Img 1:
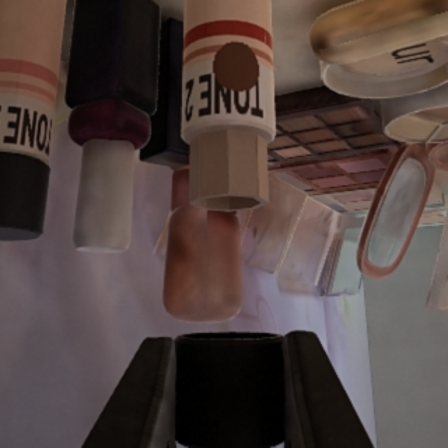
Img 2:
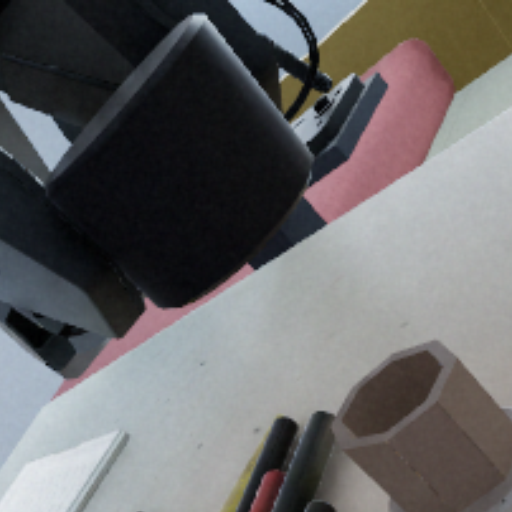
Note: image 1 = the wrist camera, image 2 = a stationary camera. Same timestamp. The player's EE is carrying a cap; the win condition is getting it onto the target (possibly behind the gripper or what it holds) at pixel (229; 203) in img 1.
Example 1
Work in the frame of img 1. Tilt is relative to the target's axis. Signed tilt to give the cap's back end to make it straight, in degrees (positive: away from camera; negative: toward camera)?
-4.6°
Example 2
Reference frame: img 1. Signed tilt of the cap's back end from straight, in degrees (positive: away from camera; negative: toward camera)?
+4.6°
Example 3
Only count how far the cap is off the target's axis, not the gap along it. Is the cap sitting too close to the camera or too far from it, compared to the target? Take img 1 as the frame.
Too close
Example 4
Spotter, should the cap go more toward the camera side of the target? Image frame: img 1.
No
